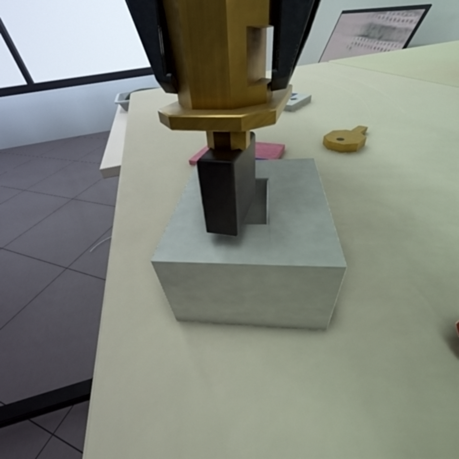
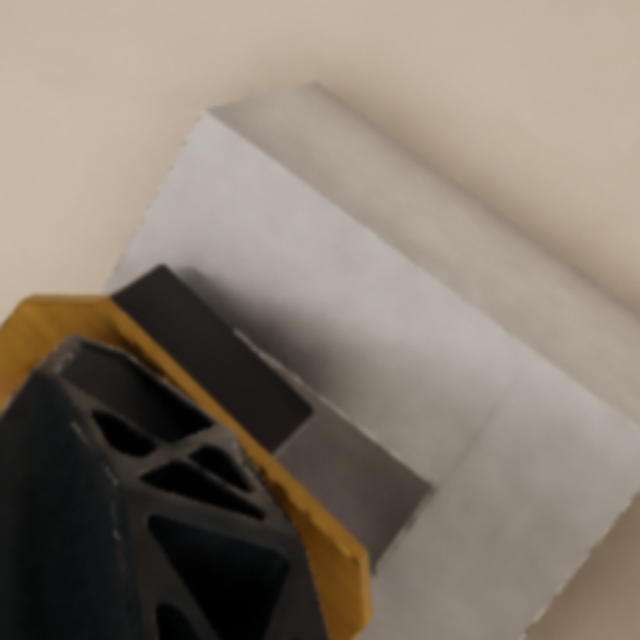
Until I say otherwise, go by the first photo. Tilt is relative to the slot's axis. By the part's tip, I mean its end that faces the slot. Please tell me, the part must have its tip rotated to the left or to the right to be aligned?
To the right.

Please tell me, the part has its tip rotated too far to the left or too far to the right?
Too far to the left.

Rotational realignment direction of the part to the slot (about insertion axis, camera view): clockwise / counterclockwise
counterclockwise

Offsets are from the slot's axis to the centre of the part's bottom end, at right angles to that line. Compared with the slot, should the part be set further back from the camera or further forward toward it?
Further back

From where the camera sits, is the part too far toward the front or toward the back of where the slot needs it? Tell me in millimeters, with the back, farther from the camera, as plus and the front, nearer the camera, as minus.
-13.8 mm

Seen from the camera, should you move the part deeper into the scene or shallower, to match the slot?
Deeper

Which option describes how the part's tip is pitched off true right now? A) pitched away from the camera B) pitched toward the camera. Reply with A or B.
B

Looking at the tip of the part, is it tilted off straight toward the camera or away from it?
Toward

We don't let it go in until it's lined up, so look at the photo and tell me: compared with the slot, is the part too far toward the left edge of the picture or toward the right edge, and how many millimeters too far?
Toward the left edge, 6.3 mm

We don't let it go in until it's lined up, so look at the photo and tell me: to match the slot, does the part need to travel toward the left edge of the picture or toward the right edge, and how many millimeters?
Toward the right edge, 6.3 mm

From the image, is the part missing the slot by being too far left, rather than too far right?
Yes
